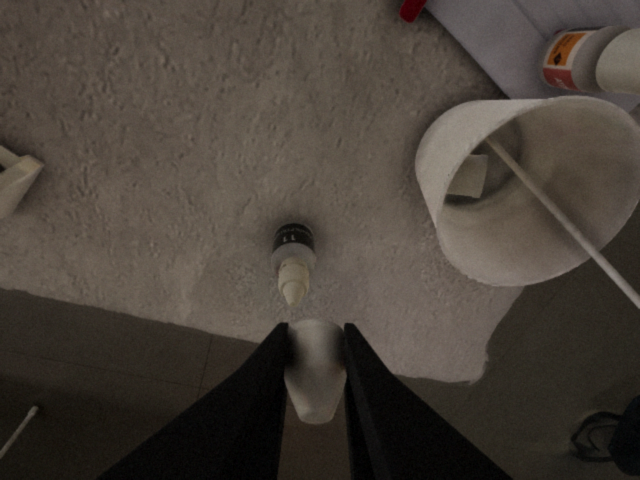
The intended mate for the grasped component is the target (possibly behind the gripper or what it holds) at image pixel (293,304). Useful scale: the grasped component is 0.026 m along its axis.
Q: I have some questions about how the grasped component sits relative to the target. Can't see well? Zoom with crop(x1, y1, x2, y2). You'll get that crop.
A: crop(180, 210, 410, 440)
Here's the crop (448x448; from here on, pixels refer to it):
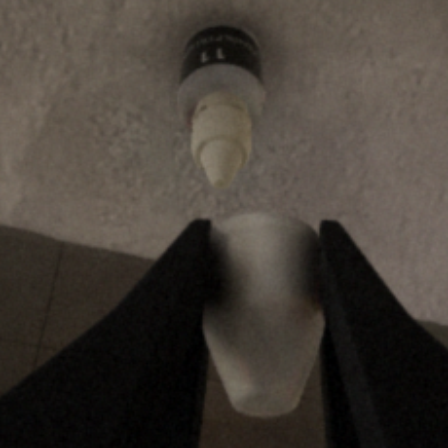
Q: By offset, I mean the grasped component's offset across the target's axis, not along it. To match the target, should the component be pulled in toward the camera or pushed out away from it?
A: Pushed out
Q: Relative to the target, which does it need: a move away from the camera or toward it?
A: away
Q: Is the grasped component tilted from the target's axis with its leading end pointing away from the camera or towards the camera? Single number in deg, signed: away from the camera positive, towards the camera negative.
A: -13
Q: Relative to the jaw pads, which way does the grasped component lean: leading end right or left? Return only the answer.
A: Left
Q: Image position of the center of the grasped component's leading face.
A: [262, 244]
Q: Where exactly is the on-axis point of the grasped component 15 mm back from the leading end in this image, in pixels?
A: [263, 332]
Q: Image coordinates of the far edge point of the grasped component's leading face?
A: [260, 274]
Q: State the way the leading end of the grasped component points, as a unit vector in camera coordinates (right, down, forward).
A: [-0.03, -0.67, 0.74]
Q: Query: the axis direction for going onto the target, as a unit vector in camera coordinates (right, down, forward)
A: [-0.03, -0.49, 0.87]
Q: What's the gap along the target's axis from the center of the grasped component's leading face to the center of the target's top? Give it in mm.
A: 26.2 mm
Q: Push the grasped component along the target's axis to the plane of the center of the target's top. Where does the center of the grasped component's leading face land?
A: [259, 148]
